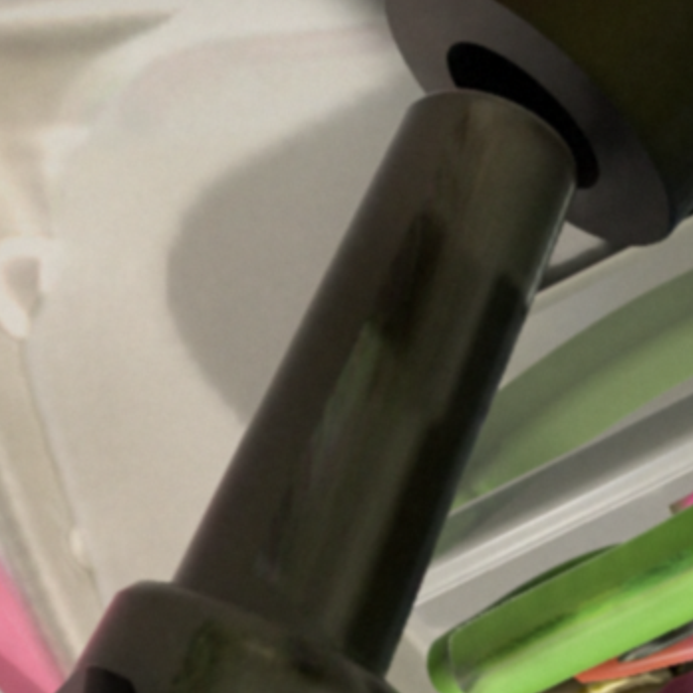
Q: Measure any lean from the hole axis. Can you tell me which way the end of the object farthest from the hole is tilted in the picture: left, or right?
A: Right
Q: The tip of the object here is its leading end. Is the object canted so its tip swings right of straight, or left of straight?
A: Left
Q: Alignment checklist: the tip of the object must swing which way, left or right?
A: right
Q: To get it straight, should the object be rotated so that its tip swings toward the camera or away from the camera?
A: Toward the camera
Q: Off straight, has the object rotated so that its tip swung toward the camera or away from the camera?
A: Away from the camera
